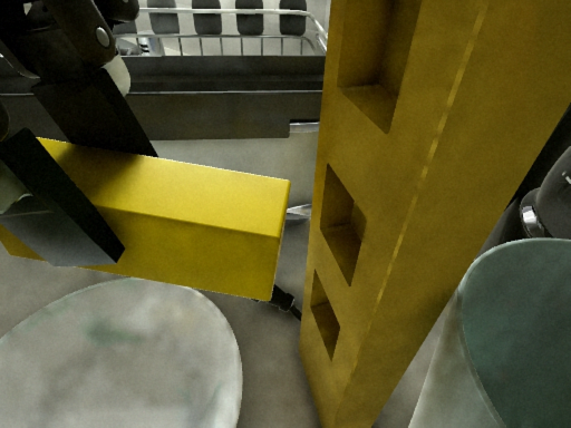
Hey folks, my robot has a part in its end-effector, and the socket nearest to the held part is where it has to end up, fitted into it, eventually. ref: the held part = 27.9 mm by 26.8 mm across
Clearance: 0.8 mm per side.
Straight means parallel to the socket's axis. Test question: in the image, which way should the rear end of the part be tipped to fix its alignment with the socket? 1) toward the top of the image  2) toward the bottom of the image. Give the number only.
2
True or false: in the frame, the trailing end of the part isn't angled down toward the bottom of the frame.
True
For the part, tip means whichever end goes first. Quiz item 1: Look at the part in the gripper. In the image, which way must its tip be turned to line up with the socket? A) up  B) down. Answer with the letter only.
A
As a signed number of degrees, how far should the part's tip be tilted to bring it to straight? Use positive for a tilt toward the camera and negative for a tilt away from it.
-12°
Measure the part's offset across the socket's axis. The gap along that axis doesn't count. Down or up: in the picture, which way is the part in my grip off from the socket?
down
